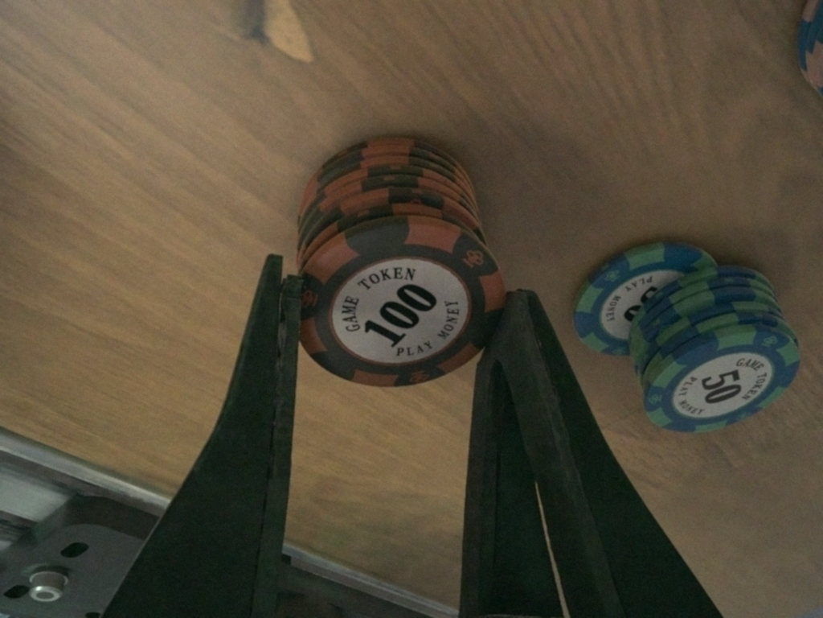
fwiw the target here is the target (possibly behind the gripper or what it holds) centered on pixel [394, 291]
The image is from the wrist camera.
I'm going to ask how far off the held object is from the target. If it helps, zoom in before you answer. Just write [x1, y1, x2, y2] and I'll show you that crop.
[210, 140, 630, 560]
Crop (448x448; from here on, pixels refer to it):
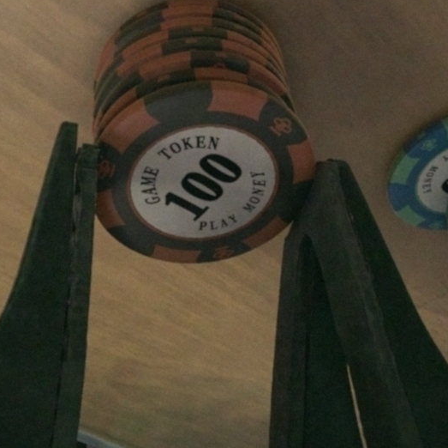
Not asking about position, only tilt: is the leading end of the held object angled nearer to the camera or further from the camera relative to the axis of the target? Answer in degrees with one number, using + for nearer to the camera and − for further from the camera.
-4
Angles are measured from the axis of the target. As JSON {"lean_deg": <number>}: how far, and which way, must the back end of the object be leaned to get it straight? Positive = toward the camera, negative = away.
{"lean_deg": -4}
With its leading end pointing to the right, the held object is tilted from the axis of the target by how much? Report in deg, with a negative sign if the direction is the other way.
-1
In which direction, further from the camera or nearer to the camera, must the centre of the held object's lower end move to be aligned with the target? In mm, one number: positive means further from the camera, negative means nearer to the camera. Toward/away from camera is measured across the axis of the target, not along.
+6.4
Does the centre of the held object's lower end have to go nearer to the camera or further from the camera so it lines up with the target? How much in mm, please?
6.4 mm further
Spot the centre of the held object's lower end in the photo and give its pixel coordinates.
[201, 174]
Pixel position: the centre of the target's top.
[197, 162]
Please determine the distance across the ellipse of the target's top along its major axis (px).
209
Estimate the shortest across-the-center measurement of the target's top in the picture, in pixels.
152
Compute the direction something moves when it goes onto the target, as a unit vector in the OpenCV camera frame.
[-0.12, -0.70, 0.71]
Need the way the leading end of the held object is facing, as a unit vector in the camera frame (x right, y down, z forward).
[-0.13, -0.65, 0.75]
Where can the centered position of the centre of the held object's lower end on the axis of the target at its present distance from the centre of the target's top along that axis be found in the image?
[202, 199]
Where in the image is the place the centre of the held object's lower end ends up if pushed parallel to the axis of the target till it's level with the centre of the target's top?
[195, 136]
